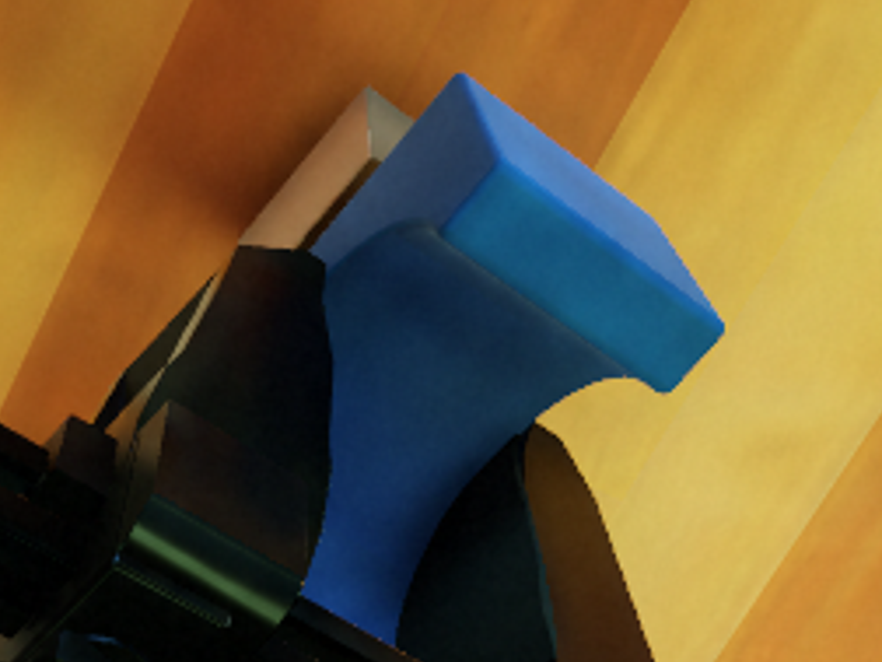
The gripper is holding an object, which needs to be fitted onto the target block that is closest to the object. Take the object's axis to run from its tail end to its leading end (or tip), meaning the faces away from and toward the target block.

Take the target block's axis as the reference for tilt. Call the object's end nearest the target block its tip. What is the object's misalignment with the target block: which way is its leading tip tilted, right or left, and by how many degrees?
Left, 5 degrees

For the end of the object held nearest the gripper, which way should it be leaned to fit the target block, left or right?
left

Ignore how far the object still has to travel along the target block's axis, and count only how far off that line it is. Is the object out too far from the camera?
No

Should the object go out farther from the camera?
Yes

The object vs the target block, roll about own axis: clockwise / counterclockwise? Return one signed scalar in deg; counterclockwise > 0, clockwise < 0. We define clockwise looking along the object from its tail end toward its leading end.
0

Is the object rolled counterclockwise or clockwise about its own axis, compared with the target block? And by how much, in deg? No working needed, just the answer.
0°

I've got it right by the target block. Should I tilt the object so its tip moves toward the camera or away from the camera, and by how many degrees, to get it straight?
Tip away from the camera, 2°

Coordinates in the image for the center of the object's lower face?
x=391, y=344

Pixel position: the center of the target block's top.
x=388, y=313

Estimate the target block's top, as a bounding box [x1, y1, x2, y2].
[217, 151, 557, 461]

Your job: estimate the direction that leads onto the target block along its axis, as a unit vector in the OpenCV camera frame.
[-0.09, -0.37, 0.93]

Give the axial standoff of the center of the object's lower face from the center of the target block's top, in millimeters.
13.0

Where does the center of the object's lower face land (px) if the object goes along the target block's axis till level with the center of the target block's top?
x=387, y=297

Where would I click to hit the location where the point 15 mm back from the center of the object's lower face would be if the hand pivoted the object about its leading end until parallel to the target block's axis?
x=395, y=406
